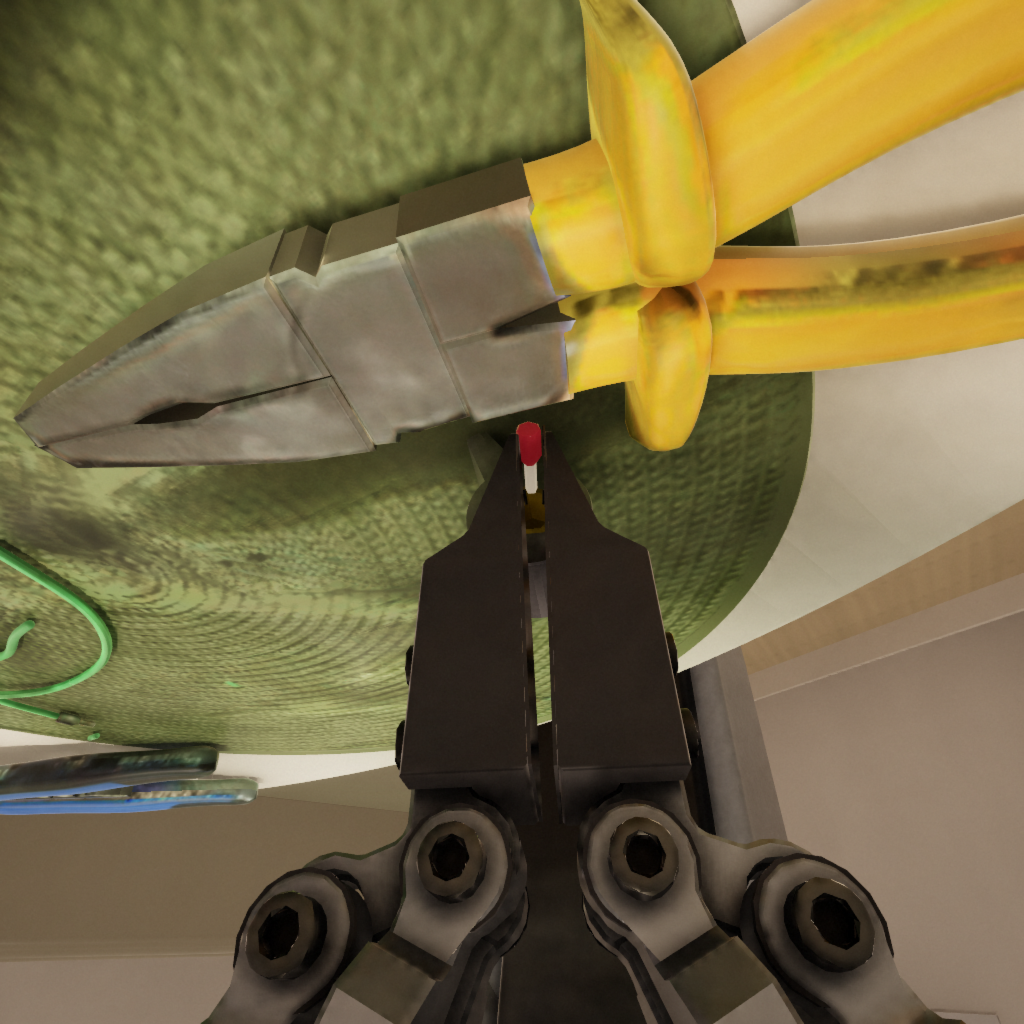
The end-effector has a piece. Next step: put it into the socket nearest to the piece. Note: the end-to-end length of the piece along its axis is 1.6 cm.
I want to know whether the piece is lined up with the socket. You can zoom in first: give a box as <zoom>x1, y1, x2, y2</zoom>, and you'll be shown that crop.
<zoom>460, 430, 610, 580</zoom>
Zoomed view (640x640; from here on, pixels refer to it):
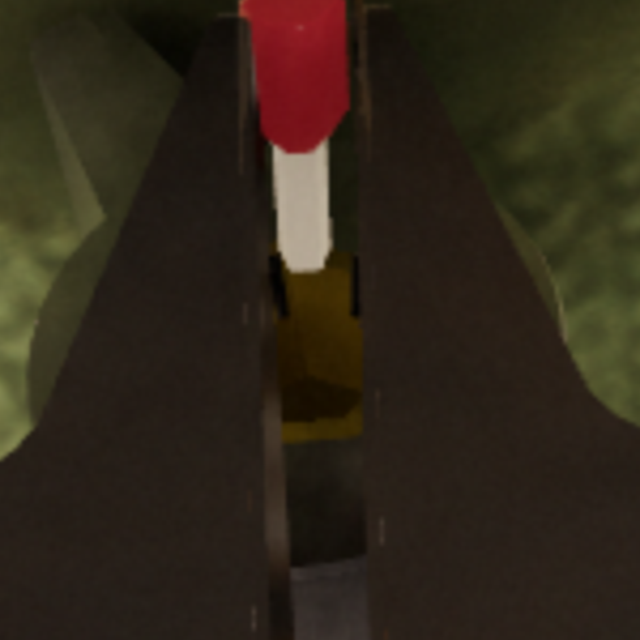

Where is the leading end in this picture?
[303, 259]

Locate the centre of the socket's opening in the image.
[291, 340]

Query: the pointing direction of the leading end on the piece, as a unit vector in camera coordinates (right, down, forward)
[0.06, 0.65, 0.75]

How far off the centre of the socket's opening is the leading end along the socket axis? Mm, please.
1.4 mm

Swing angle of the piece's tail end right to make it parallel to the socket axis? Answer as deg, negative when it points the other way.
-4

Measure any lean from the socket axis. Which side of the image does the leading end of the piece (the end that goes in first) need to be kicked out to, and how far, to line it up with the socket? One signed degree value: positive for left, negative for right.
-4°

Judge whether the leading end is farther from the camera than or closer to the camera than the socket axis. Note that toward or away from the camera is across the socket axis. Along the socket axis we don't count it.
farther

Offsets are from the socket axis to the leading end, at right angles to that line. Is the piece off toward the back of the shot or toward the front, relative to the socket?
Toward the back

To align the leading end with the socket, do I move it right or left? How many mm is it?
left, 1.2 mm

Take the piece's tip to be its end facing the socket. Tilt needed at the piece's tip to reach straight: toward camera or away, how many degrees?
Away, 3°

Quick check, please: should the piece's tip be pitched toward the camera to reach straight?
No
